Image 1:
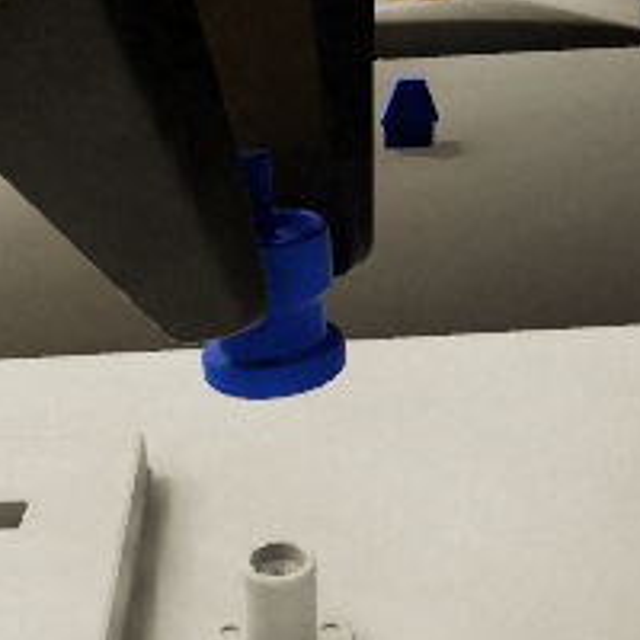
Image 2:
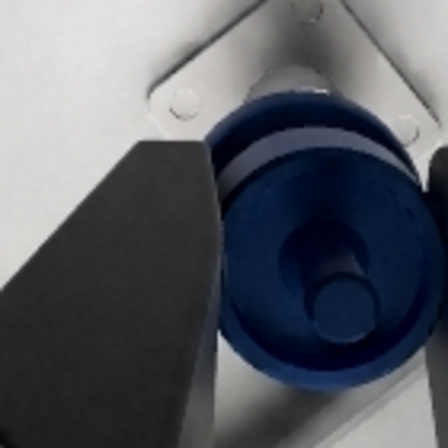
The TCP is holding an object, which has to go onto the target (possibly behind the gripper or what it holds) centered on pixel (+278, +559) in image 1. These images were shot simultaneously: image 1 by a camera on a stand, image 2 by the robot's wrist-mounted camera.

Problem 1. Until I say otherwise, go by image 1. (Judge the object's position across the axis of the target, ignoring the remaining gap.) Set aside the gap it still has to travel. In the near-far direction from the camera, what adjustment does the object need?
Move it nearer the camera.
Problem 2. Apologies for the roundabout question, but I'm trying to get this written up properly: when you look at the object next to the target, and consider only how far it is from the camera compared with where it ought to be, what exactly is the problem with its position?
It's too far from the camera
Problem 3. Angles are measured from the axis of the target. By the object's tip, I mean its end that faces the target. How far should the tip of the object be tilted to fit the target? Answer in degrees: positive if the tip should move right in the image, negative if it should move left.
-4°
